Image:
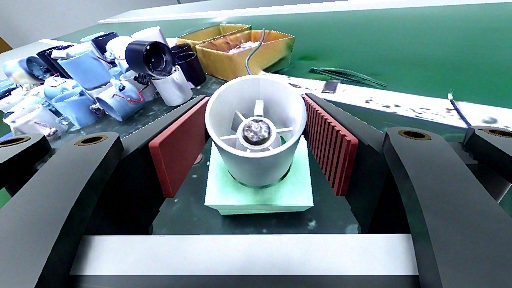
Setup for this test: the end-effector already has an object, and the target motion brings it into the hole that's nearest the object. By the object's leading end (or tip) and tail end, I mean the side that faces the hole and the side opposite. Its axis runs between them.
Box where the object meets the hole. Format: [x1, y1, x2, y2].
[200, 110, 330, 240]
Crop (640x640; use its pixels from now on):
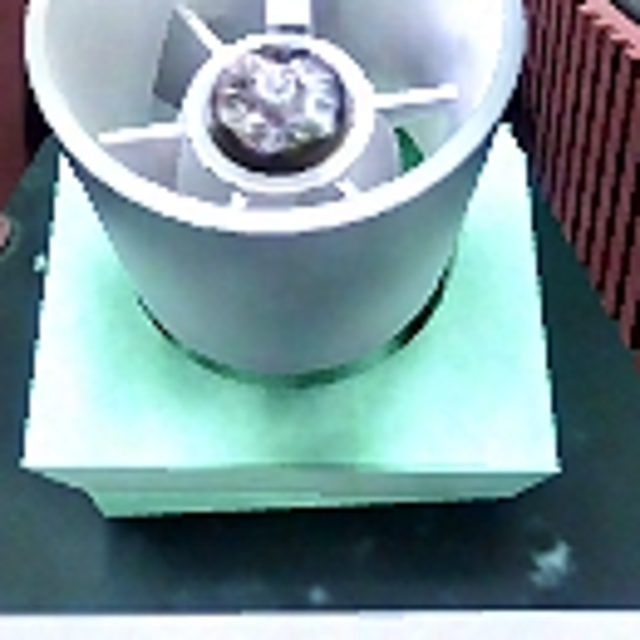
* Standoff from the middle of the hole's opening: 3.5 mm
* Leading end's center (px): (284, 209)

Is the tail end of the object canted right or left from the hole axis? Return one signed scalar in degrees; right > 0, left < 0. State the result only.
1.8

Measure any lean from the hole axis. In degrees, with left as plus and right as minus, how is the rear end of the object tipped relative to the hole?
-1.8°
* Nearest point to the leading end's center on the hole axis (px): (288, 211)
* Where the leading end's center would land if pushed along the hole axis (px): (285, 216)
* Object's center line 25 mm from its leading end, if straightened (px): (276, 142)
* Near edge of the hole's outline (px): (310, 387)
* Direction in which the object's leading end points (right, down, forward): [0.03, 0.47, 0.88]

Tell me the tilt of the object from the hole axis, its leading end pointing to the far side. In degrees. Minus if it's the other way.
-2.9
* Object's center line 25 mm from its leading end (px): (280, 134)
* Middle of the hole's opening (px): (289, 218)
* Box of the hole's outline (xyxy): [122, 73, 459, 388]
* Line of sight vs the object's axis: 25.2°
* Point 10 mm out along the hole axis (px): (286, 195)
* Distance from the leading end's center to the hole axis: 0.8 mm
